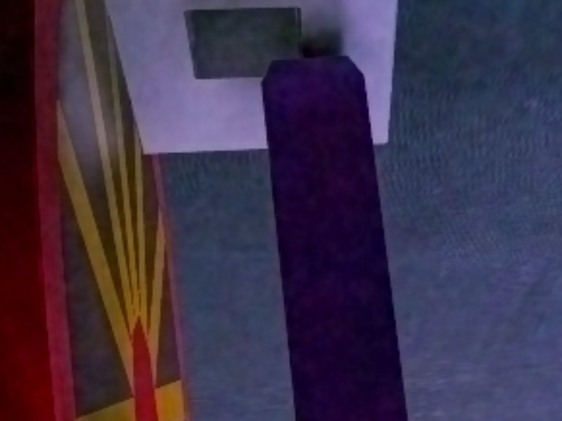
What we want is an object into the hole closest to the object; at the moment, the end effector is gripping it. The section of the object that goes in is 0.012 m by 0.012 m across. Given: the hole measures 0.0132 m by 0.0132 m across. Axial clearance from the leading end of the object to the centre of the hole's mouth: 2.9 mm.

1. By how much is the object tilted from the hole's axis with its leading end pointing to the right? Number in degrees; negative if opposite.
-1.3
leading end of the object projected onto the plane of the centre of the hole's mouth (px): (309, 58)
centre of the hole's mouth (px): (245, 44)
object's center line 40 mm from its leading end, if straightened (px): (338, 389)

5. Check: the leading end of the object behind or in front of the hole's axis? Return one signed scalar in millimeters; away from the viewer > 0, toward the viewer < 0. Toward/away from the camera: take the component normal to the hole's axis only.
3.3
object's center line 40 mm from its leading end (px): (346, 384)
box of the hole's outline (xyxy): [183, 6, 303, 79]
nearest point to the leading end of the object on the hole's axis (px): (247, 65)

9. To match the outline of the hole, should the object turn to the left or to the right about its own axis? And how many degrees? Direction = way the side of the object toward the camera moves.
right, 1.3°
